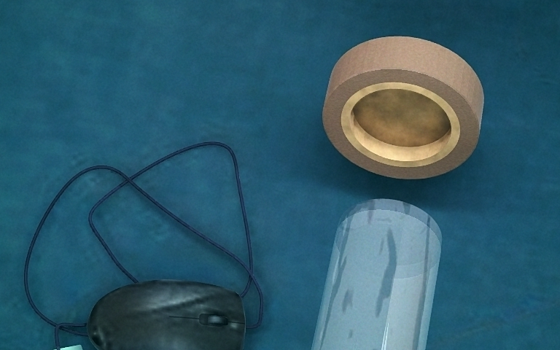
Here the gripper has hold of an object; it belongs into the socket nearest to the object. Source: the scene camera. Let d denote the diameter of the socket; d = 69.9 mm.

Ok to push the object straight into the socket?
Not yet. Move the object 6.1 mm to the left and 16.7 mm away from the viewer. Then guide it straight in.
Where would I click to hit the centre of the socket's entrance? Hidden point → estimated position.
(400, 125)
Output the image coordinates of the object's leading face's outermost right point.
(441, 242)
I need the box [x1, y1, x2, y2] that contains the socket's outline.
[349, 89, 451, 160]
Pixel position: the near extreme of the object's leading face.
(396, 199)
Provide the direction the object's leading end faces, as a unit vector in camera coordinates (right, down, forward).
[0.18, -0.74, 0.65]
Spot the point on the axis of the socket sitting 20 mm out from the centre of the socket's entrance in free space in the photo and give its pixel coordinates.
(396, 146)
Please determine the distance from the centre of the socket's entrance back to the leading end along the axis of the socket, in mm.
110.5 mm
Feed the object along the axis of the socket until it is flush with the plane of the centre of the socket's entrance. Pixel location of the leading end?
(412, 110)
